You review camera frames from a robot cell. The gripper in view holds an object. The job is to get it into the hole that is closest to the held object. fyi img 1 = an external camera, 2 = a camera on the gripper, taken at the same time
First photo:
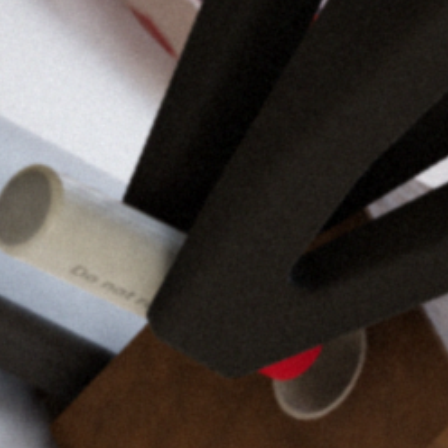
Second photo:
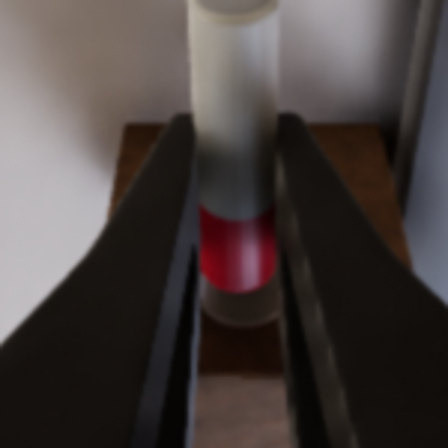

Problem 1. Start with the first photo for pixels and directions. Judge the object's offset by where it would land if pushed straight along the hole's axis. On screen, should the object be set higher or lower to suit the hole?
lower

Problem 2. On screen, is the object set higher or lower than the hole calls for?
higher

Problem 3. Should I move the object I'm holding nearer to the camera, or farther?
I should move it farther.
